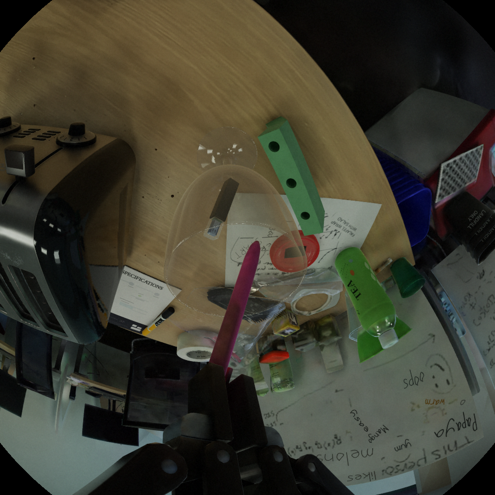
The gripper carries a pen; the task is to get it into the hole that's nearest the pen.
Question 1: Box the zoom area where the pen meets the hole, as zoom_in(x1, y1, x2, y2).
zoom_in(200, 170, 350, 320)
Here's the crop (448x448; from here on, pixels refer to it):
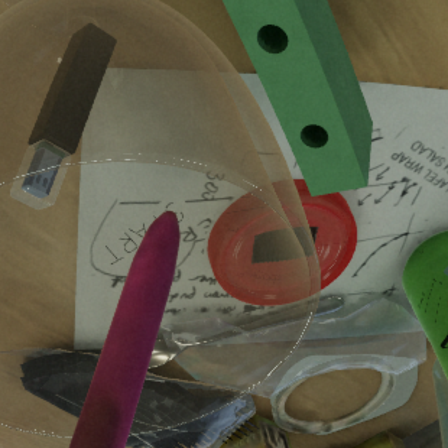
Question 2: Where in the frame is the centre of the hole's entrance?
[272, 39]
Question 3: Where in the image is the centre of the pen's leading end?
[171, 212]
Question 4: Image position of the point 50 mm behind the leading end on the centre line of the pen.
[113, 398]
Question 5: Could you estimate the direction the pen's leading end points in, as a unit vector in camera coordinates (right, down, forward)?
[0.25, -0.73, 0.64]
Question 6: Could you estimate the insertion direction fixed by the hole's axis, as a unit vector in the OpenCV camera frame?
[0.32, -0.68, 0.66]
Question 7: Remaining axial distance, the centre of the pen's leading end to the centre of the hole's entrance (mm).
101.0 mm
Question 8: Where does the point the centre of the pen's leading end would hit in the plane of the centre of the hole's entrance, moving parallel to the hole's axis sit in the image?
[251, 25]
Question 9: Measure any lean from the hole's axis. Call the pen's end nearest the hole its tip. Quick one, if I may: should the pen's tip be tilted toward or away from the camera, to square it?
Away
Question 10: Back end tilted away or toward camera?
away
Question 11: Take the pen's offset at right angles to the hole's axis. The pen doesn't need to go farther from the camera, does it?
Yes, it does.
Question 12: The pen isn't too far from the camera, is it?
No, it isn't.
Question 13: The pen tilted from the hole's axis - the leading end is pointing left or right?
Left
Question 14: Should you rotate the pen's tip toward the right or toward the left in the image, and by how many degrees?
Toward the right, 4.6°
